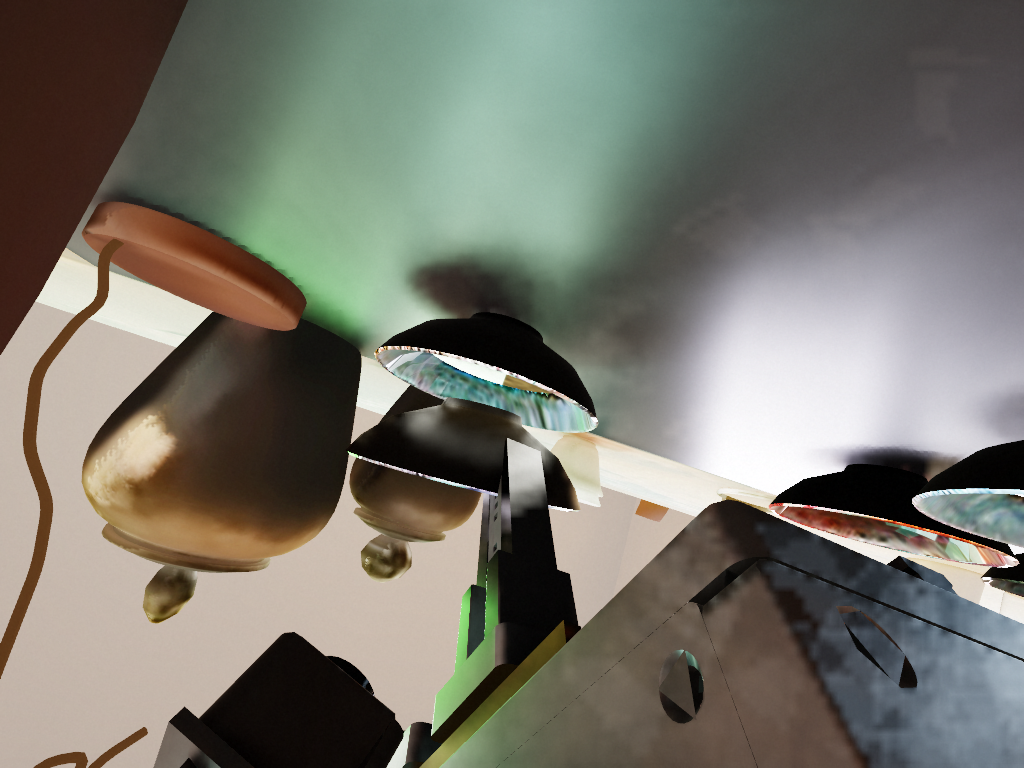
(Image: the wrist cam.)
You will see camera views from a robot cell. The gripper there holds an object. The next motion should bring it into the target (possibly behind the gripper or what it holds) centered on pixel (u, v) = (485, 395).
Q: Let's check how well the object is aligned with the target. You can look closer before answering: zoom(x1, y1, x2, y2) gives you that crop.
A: zoom(250, 180, 670, 600)
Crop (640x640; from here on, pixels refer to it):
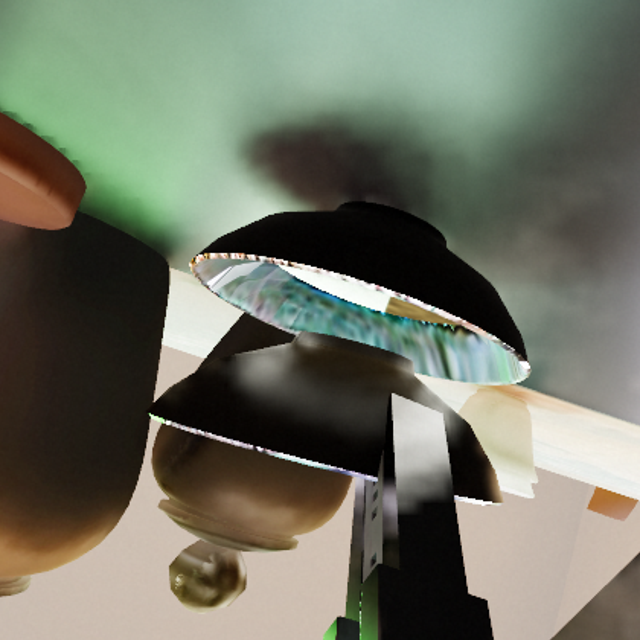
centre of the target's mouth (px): (358, 328)
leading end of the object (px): (355, 348)
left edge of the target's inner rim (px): (199, 275)
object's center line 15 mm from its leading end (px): (339, 408)
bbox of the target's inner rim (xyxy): [198, 260, 521, 382]
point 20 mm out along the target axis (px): (333, 406)
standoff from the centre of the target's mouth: 4.8 mm
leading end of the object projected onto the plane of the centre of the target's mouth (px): (362, 329)
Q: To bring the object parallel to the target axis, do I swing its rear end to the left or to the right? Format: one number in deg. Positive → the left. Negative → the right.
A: +3
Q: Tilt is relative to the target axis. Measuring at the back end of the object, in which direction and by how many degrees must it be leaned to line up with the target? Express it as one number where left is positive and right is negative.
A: +3°
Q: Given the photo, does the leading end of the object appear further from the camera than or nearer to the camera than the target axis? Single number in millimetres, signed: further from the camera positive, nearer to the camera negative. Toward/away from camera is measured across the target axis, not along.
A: +0.5
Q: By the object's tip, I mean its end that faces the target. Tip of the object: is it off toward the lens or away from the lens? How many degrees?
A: Toward the lens, 3°
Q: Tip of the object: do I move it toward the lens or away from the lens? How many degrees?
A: Away from the lens, 3°
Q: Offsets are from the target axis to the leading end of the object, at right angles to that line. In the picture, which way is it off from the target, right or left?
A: right
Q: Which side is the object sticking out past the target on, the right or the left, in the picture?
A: right
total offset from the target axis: 1.0 mm
